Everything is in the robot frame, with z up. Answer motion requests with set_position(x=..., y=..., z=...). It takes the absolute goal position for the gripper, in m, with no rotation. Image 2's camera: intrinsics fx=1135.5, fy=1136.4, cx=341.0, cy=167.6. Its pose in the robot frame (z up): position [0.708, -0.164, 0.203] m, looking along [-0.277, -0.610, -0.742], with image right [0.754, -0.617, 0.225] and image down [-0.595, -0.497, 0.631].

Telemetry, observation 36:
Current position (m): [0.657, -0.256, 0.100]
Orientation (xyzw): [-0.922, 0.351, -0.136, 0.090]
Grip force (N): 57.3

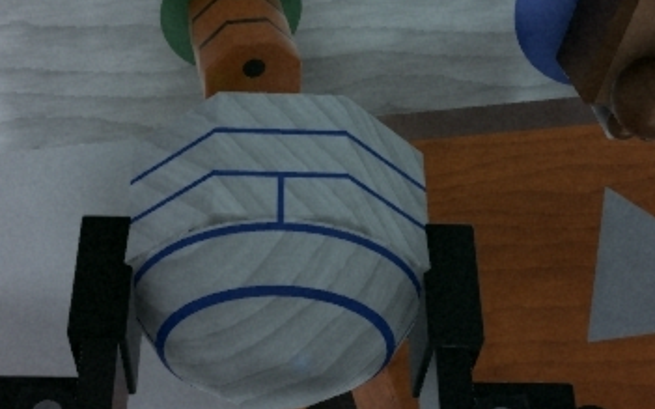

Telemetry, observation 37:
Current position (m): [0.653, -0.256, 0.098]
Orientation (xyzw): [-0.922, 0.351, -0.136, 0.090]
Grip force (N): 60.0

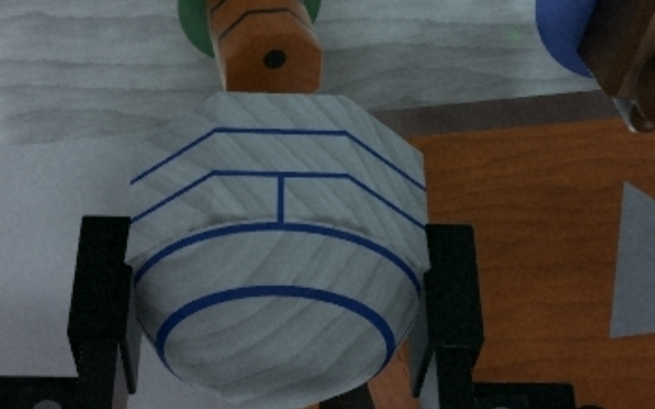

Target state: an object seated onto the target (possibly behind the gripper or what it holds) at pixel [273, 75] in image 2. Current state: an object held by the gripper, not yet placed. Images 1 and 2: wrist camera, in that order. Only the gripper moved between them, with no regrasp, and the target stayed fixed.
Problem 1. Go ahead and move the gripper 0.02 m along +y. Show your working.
Now at [0.653, -0.256, 0.098]
Move by [0.000, 0.020, 0.000]
x: 0.653 + 0.000 = 0.653
y: -0.256 + 0.020 = -0.236
z: 0.098 + 0.000 = 0.098
So: set_position(x=0.653, y=-0.236, z=0.098)

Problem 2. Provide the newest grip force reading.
60.0 N

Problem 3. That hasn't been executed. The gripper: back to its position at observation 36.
set_position(x=0.657, y=-0.256, z=0.100)
